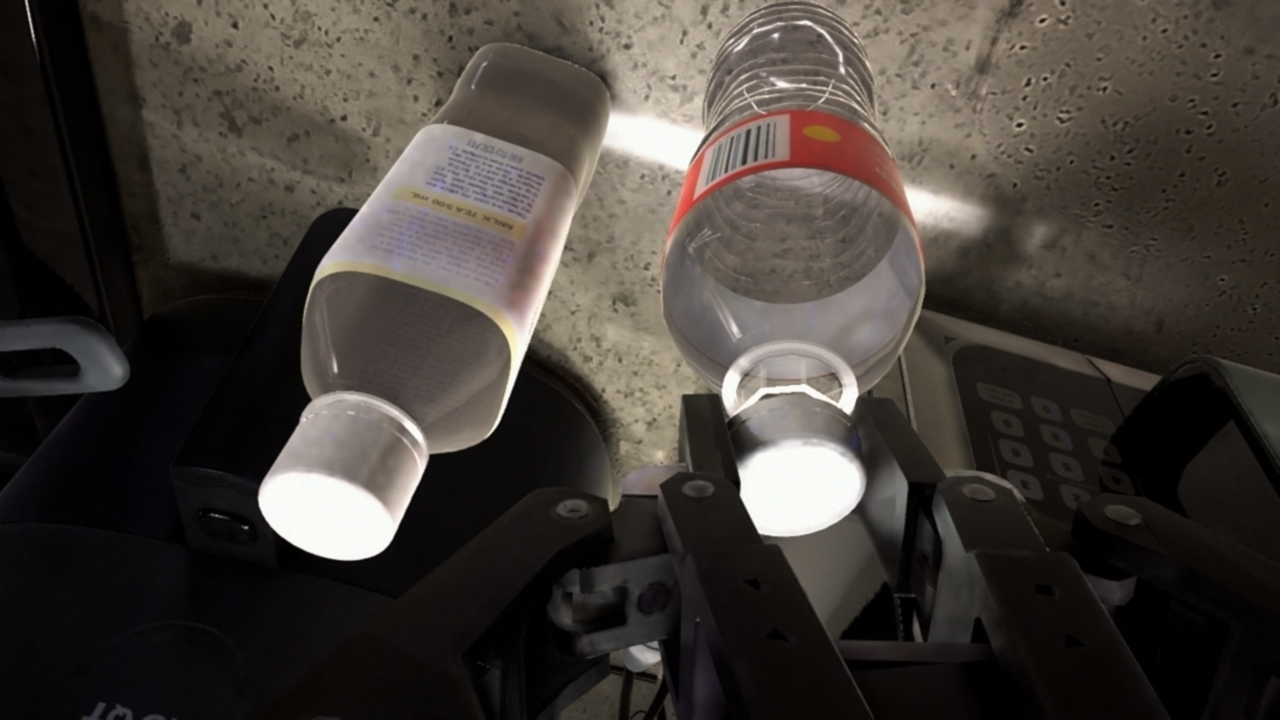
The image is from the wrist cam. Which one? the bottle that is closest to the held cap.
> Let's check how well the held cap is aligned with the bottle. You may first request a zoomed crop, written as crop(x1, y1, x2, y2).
crop(630, 270, 890, 530)
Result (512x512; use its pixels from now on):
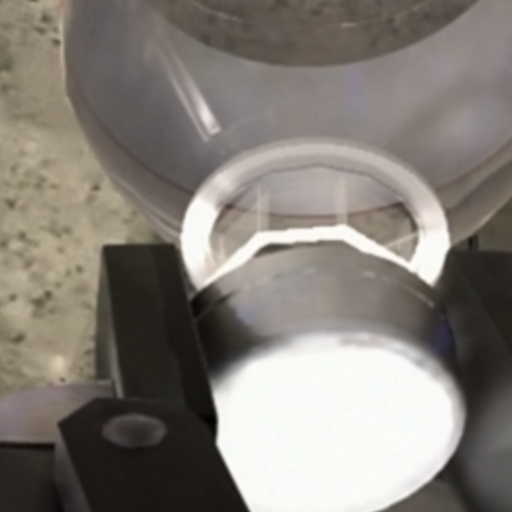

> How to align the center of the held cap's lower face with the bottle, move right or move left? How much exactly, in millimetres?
right, 1 mm

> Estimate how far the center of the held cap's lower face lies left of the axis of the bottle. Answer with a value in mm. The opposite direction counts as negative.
1

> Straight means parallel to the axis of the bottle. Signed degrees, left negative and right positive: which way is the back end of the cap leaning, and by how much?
+8°

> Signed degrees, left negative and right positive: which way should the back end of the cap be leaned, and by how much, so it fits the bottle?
-8°

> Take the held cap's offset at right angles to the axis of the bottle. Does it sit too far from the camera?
No.

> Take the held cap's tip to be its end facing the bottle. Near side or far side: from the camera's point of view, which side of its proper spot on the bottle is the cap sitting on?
Near side

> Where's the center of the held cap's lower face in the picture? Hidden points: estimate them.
[305, 350]

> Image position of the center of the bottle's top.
[313, 306]

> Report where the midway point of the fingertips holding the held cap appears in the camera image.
[299, 333]

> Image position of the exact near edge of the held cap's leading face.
[304, 243]

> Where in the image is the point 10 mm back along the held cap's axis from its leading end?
[320, 425]

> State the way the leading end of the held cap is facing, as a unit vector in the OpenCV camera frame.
[-0.01, -0.63, 0.78]

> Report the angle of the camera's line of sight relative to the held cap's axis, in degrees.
46 degrees

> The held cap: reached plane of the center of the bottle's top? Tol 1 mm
no

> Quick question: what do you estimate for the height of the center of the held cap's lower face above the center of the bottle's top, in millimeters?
10 mm

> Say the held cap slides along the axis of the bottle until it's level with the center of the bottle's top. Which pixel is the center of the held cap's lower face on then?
[304, 278]
